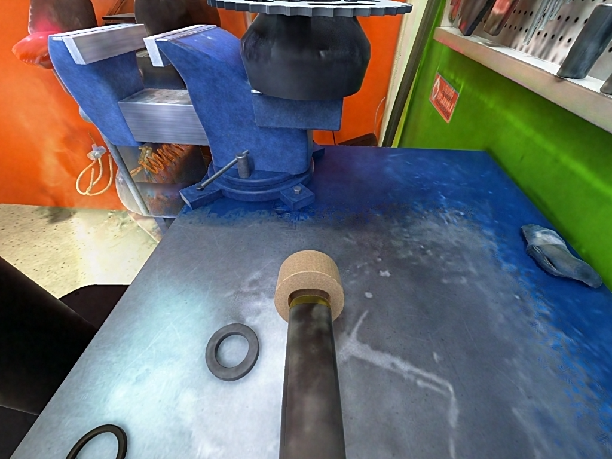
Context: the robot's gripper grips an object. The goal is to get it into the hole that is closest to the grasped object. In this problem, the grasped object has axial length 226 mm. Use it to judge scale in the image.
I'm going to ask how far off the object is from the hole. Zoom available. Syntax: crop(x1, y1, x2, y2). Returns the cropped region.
crop(190, 249, 400, 459)
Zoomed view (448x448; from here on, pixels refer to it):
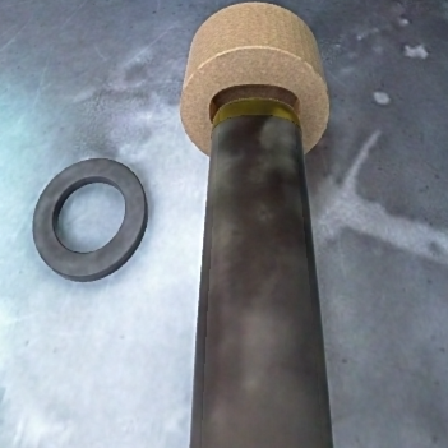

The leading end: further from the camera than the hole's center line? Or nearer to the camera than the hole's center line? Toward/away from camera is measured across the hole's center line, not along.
Further

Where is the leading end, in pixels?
[256, 118]

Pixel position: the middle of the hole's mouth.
[255, 112]

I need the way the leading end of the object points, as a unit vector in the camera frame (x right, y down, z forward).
[0.00, -0.38, 0.93]

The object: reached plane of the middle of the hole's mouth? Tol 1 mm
Yes

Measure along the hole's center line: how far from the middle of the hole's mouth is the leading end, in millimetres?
0 mm

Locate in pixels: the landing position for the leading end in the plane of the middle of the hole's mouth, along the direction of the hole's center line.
[256, 118]

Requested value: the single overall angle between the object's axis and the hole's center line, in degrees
0°
